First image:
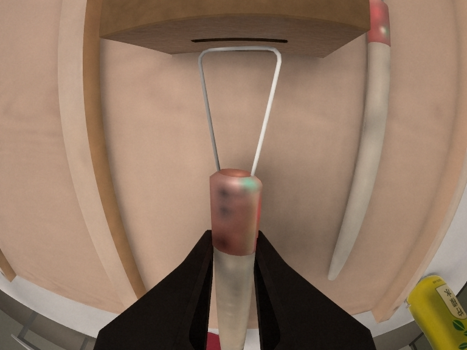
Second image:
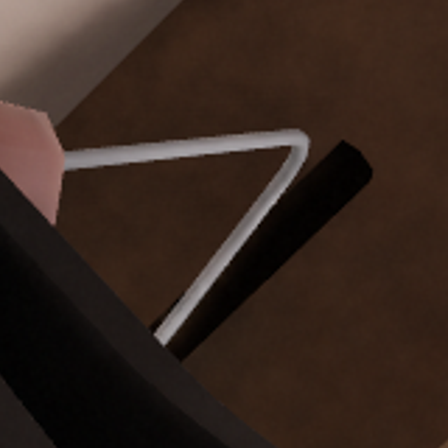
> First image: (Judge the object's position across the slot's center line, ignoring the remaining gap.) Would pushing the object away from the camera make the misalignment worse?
Yes

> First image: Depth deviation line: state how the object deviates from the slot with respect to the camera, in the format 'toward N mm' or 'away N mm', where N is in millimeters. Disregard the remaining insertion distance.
away 1.2 mm

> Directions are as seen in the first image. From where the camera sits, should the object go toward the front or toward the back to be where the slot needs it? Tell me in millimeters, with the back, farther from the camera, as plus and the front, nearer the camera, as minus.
-1.2 mm
